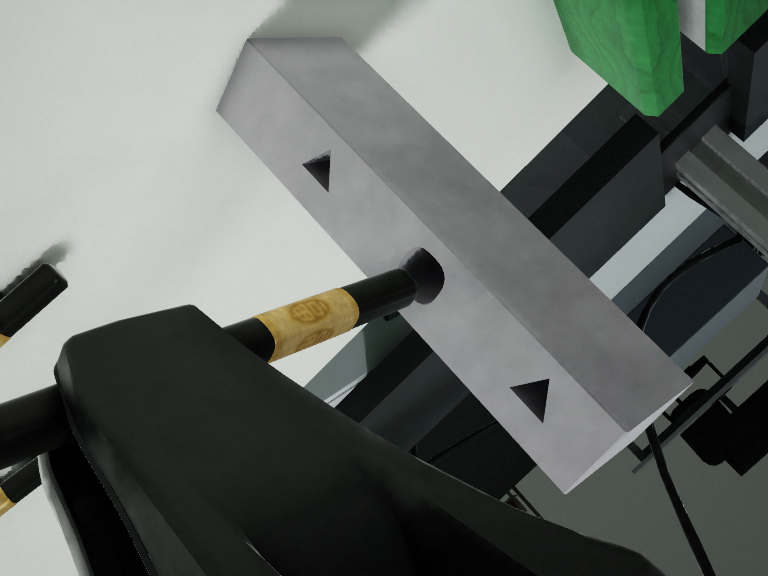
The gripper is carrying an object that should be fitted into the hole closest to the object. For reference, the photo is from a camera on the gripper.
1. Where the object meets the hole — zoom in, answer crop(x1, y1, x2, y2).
crop(280, 150, 530, 400)
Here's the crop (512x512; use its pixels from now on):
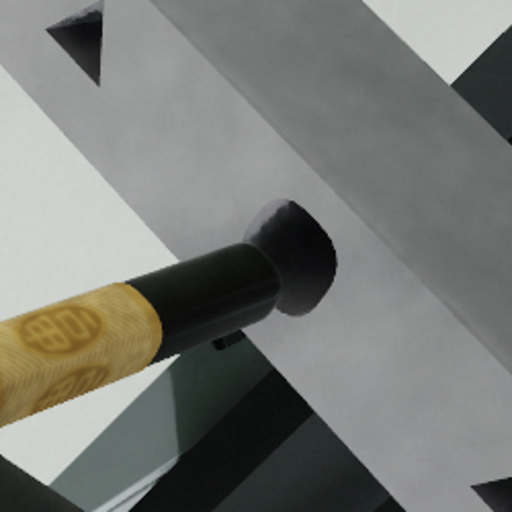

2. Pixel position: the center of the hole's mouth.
(287, 257)

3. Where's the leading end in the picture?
(254, 280)

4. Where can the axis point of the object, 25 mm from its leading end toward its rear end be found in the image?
(63, 351)

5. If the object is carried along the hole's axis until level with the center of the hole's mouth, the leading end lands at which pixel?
(311, 260)

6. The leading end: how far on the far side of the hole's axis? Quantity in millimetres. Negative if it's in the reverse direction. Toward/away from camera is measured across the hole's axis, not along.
-2.6

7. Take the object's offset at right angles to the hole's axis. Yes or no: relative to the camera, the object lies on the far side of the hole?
No

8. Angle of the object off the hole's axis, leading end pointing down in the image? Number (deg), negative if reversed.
-1

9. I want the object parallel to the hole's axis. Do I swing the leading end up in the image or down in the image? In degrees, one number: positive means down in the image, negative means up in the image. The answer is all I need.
1

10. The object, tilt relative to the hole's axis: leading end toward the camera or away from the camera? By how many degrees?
away, 1°
